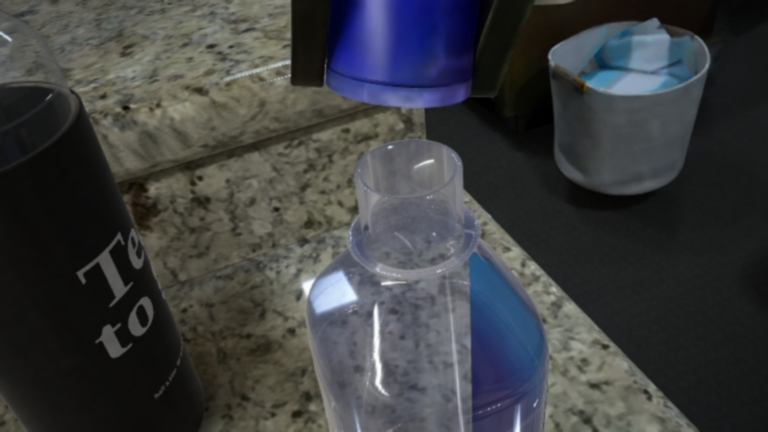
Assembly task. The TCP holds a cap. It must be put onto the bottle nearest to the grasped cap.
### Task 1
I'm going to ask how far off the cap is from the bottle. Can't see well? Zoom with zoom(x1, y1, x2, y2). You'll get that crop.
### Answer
zoom(180, 0, 540, 360)
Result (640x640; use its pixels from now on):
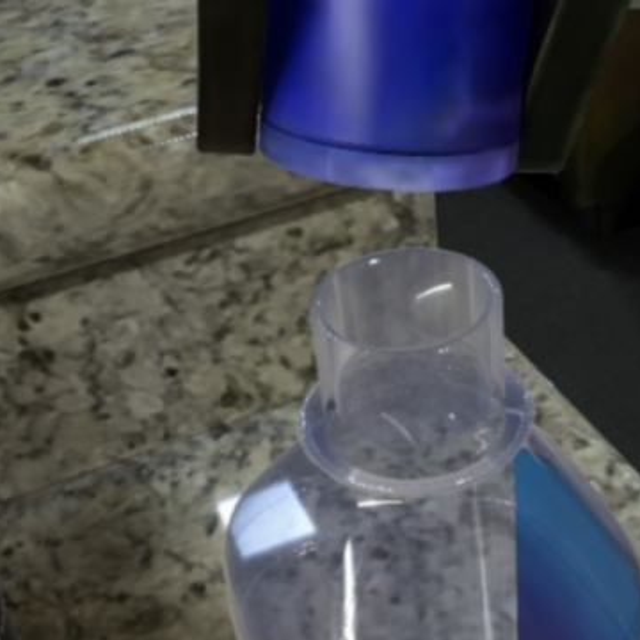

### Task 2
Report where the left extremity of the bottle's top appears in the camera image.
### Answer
[308, 308]

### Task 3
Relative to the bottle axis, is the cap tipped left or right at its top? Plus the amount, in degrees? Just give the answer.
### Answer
right, 10 deg

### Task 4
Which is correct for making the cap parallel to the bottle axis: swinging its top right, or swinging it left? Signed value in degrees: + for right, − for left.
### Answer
-10

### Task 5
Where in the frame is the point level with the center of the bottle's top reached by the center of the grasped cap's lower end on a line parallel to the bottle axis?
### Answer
[400, 298]

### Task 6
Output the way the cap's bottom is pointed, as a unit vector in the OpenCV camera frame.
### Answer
[-0.07, 0.90, 0.44]

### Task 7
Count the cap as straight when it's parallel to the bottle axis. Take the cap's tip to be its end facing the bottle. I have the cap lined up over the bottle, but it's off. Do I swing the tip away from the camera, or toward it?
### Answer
Away from the camera.

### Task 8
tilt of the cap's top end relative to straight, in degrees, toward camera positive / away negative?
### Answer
-12°

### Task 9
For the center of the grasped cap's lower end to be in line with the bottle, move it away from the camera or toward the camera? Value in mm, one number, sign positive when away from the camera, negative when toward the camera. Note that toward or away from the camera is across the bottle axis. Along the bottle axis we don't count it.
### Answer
-0.3

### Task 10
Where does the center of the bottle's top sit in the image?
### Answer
[404, 299]

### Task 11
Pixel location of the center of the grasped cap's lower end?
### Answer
[387, 154]

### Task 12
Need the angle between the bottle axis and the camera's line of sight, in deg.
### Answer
56 deg

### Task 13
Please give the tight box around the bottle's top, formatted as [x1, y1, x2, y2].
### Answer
[308, 247, 502, 358]
